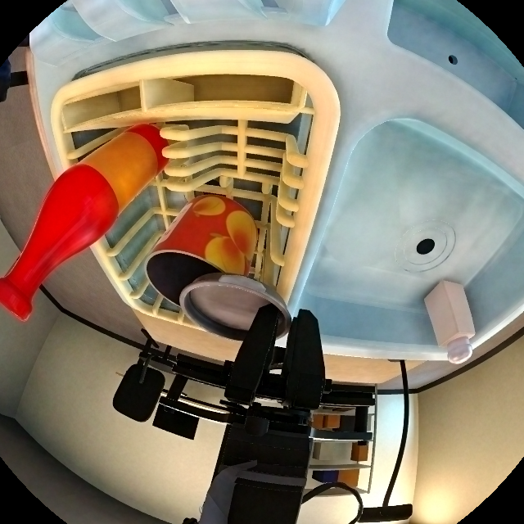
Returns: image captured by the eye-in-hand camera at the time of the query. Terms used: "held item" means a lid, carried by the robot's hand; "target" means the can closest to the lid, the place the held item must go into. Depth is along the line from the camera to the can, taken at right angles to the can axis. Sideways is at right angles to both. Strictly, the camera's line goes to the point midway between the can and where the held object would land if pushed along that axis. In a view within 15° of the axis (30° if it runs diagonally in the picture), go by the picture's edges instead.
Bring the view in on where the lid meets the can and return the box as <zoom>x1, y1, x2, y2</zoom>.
<zoom>70, 100, 390, 420</zoom>
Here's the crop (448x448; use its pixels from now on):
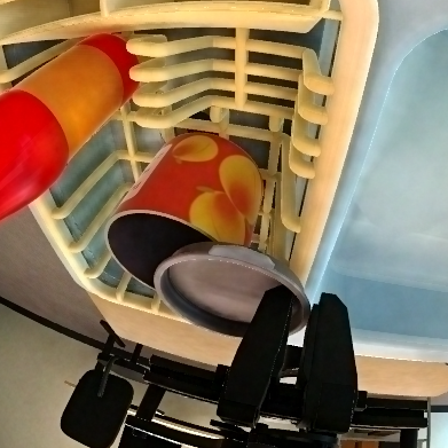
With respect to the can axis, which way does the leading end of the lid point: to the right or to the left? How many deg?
0°
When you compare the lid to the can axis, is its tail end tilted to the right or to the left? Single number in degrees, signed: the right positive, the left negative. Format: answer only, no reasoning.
0
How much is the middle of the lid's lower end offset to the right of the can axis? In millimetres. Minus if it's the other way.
+29
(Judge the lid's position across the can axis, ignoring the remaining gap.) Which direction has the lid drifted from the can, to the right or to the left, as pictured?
It has drifted to the right.
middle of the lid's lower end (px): (234, 288)
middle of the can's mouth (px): (169, 263)
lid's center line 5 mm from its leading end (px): (231, 298)
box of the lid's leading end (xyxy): [167, 241, 304, 322]
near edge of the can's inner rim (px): (177, 220)
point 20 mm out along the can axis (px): (152, 302)
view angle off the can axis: 60°
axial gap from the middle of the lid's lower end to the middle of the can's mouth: 2 mm
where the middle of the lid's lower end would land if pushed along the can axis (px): (235, 284)
